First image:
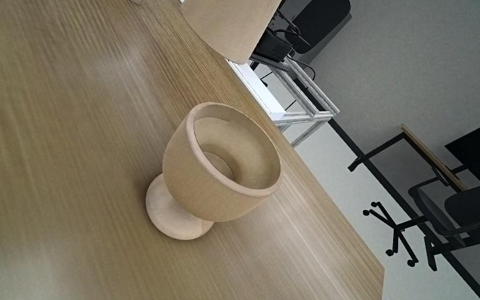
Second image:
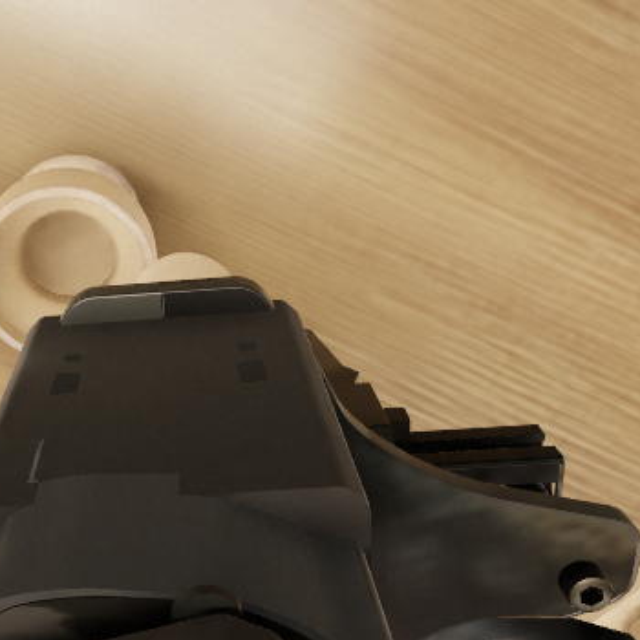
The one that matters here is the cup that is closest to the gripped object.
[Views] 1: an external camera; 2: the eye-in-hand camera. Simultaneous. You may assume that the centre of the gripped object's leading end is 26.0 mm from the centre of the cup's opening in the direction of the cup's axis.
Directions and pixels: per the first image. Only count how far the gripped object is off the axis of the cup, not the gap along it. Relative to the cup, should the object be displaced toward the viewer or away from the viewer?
Toward the viewer
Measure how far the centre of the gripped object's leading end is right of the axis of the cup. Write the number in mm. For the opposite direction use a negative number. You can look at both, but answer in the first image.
-29.5
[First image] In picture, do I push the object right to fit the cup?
Yes
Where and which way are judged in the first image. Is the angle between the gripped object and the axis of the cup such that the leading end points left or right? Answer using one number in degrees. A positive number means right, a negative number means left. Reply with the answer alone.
-4
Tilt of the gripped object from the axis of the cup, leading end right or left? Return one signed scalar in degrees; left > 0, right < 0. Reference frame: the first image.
4
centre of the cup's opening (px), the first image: (241, 143)
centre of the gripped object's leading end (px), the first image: (216, 35)
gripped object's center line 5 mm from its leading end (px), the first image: (225, 21)
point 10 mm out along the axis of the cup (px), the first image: (255, 127)
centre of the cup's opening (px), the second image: (63, 278)
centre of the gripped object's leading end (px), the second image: (185, 304)
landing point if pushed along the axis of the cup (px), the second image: (178, 270)
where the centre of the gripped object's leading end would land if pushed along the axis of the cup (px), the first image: (183, 95)
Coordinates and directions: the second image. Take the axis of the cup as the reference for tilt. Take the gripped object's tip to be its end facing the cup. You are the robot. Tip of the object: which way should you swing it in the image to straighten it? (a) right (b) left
b
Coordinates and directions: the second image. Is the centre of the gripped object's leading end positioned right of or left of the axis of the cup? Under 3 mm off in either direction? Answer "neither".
right
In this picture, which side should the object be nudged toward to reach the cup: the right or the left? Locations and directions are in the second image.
It should be nudged toward the left.
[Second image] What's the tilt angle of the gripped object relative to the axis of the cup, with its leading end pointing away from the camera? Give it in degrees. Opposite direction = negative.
-1
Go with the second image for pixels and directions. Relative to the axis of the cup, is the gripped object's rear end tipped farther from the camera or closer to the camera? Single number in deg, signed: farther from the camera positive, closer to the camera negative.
1
